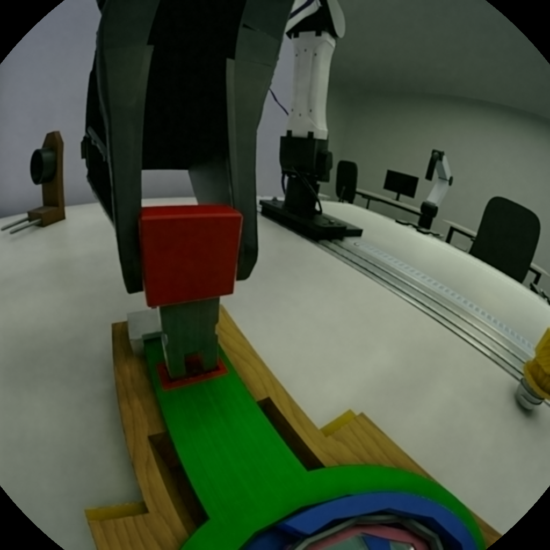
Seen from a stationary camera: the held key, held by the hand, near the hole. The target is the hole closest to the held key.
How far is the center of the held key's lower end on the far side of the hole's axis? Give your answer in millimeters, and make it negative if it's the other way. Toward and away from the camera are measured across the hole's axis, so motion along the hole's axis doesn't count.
-2.3

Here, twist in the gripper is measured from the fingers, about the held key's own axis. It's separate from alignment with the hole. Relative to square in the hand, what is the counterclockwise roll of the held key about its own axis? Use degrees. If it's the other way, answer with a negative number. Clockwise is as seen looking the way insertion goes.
1

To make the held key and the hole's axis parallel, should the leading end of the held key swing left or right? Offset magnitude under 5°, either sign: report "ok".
ok

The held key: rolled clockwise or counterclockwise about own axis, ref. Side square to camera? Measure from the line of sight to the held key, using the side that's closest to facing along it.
Counterclockwise
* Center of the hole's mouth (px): (191, 369)
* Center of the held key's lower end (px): (192, 372)
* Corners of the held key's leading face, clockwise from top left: (170, 373), (211, 364), (214, 371), (173, 381)
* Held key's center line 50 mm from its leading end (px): (189, 218)
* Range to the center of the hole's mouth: 8.4 cm
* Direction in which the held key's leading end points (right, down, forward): [-0.17, 0.88, 0.44]
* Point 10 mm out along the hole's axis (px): (189, 348)
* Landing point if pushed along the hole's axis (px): (193, 374)
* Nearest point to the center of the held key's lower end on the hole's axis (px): (191, 367)
